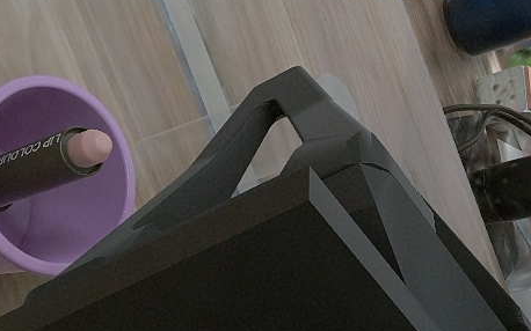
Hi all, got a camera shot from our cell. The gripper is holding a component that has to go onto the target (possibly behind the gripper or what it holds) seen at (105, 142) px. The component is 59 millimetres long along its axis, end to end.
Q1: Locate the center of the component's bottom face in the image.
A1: [155, 173]

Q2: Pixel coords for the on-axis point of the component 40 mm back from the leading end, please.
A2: [275, 133]

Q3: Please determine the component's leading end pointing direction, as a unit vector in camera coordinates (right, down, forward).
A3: [-0.84, 0.30, 0.45]

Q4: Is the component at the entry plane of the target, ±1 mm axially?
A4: No

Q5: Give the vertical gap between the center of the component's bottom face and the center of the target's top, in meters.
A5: 0.0221 m

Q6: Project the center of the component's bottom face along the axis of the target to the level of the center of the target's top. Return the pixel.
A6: [99, 190]

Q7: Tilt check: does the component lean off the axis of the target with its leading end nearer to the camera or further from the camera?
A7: Nearer

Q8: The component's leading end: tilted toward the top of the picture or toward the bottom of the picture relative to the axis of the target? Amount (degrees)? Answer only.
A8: Down, 1°

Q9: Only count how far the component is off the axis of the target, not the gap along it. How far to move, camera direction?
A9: 7.6 mm away from the camera.

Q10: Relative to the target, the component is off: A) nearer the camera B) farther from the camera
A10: A

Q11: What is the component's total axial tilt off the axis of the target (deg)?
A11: 2°
